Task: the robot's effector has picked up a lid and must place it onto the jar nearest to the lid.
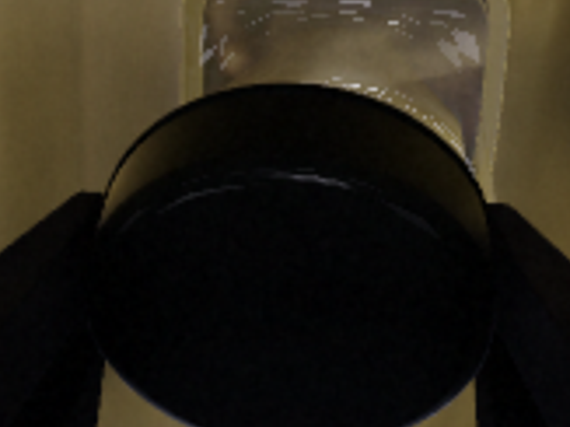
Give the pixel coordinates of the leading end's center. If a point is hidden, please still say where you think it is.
(295, 246)
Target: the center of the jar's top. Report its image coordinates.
(332, 218)
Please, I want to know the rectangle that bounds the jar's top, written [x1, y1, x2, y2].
[168, 76, 495, 335]
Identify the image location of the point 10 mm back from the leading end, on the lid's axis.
(288, 308)
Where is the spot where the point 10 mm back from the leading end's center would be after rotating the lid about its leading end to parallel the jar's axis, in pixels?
(287, 306)
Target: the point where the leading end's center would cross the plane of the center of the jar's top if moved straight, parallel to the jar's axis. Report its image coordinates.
(298, 222)
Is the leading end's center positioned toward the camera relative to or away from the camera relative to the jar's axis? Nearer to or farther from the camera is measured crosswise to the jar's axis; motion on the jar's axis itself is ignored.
away
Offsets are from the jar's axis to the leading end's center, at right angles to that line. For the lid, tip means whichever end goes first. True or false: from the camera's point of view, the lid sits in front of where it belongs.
False
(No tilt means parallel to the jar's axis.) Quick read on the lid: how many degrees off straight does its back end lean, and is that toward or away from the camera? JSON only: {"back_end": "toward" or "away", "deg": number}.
{"back_end": "away", "deg": 2}
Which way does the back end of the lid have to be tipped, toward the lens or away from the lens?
Toward the lens
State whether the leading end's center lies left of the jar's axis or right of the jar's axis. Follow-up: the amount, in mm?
3.8 mm left
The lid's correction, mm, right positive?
3.8 mm
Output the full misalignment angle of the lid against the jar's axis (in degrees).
2
